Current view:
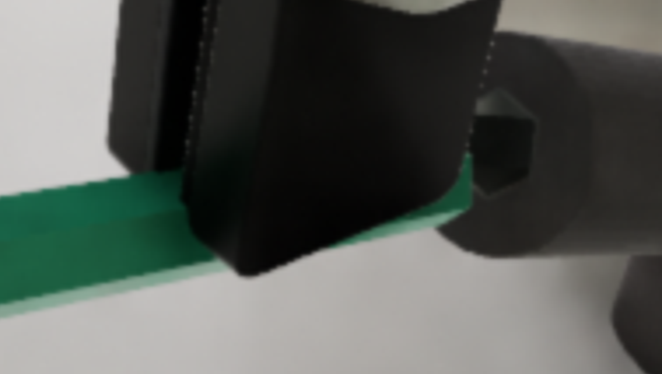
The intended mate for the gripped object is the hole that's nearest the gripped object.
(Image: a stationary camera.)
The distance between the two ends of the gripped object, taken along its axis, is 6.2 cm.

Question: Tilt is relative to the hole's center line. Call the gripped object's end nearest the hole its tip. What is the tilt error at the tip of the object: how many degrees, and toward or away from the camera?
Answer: 10.8° toward the camera
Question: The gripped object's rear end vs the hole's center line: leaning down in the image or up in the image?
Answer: Down
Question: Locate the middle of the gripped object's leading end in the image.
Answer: [442, 175]
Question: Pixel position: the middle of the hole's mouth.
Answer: [493, 143]
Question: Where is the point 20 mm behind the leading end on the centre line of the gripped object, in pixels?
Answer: [251, 210]
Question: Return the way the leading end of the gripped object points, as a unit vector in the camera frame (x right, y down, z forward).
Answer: [0.78, -0.08, 0.62]
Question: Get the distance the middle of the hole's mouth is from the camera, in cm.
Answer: 14.8 cm
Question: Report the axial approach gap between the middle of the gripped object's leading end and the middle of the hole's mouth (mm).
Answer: 8
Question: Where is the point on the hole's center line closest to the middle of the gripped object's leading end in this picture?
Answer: [438, 140]
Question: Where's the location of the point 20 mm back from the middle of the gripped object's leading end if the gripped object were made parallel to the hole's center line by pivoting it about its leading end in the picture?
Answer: [285, 169]
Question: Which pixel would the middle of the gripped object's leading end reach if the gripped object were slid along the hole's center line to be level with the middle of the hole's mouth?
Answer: [497, 177]
